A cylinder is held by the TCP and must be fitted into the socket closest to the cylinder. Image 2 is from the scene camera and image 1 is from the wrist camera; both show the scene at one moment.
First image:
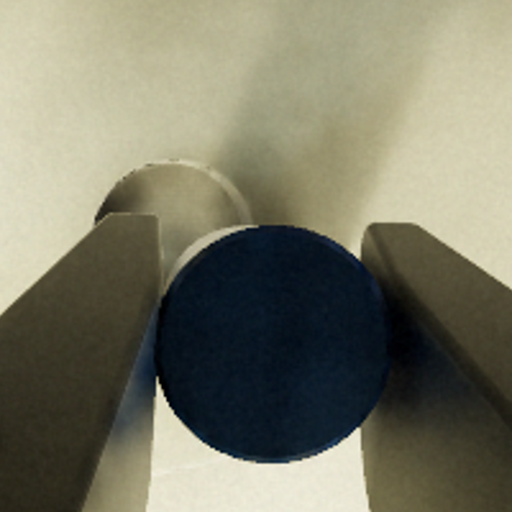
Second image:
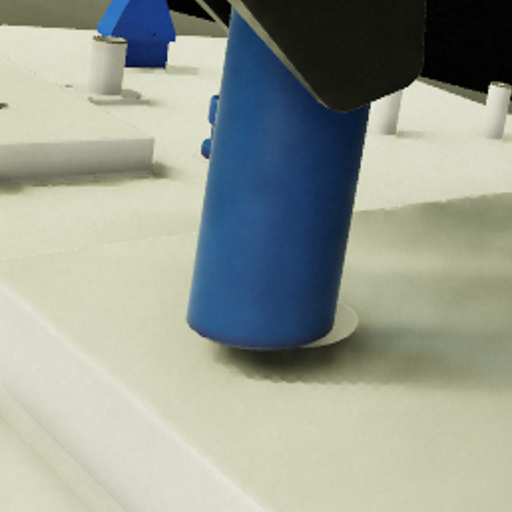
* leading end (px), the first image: (242,305)
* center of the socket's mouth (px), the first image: (173,242)
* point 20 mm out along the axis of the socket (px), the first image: (184,252)
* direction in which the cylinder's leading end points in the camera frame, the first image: [0.07, 0.09, 0.99]
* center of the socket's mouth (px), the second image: (289,316)
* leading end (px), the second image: (261,323)
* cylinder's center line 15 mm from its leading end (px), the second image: (281,201)
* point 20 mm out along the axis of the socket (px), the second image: (311,169)
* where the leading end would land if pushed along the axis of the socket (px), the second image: (258,347)
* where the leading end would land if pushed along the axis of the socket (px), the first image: (239,303)
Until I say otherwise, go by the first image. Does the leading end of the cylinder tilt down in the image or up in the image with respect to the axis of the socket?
down
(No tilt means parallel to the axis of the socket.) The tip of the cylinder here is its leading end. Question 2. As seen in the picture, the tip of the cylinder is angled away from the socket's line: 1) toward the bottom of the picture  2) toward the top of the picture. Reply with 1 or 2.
1
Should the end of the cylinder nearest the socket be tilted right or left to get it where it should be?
left
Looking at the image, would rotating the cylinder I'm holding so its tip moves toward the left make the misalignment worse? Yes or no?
No
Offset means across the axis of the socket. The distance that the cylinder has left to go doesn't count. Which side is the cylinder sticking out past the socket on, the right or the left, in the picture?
right
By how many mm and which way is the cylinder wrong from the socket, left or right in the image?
6.8 mm right
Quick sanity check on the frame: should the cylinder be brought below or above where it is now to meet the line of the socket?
Above
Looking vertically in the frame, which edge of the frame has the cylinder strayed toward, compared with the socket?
The bottom edge
